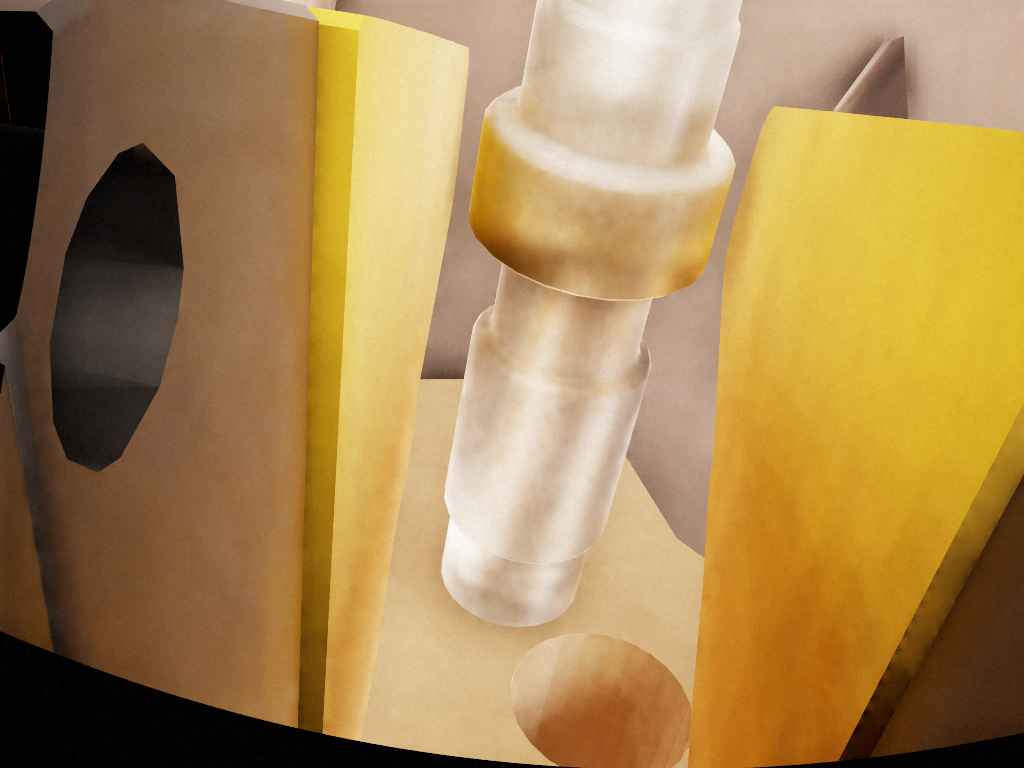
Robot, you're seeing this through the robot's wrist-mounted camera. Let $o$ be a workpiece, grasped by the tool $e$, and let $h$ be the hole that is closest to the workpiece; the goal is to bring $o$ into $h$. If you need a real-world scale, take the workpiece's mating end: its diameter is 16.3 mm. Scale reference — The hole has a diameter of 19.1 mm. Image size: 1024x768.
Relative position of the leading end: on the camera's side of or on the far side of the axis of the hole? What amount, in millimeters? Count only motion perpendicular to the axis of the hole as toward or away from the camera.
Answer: far side, 5.0 mm
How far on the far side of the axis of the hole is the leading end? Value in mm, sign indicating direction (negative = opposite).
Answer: 5.0
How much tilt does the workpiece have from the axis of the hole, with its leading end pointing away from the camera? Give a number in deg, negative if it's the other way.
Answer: 1.8
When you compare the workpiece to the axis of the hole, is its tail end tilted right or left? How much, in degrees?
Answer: right, 0.5°
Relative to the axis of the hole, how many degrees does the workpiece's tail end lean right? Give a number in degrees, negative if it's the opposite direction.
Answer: 0.5
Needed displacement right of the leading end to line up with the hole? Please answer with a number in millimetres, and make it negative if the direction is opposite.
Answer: 12.5
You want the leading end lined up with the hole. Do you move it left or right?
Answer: right
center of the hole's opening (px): (602,703)
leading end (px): (508,579)
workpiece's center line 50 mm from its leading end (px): (616,126)
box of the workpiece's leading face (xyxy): [440, 531, 575, 631]
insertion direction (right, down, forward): [-0.17, 0.82, 0.55]
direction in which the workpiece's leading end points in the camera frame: [-0.17, 0.80, 0.57]
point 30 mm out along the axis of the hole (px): (674,474)
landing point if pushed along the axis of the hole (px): (495,634)
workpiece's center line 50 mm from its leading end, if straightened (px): (613,118)
